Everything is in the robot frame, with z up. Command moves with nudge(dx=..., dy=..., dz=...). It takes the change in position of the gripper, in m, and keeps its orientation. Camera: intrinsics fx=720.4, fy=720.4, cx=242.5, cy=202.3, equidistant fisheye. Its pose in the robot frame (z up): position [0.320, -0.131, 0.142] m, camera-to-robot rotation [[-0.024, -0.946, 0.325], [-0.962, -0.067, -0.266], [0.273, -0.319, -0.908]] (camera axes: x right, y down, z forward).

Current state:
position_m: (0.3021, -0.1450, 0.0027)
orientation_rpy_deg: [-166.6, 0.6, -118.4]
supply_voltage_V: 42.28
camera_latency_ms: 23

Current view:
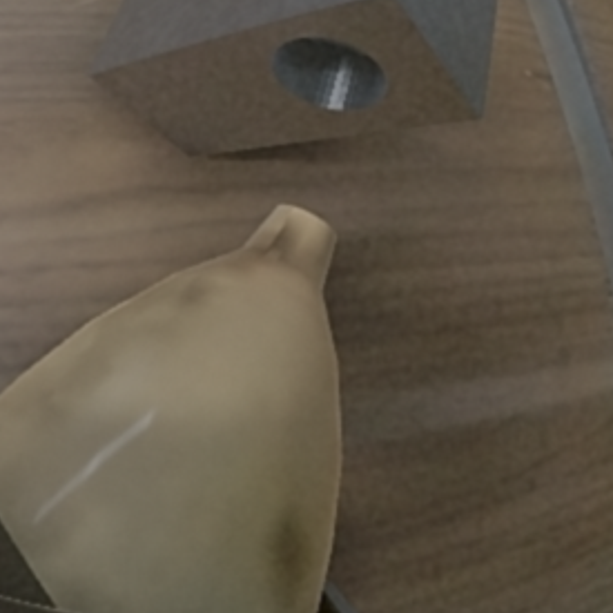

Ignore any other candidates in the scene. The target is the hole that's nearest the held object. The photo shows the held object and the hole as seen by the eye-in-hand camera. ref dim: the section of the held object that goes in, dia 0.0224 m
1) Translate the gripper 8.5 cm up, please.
nudge(dx=0.0000, dy=0.0000, dz=0.0850)
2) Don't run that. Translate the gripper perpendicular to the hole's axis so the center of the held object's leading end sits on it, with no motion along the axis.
nudge(dx=0.0012, dy=0.0036, dz=0.0000)
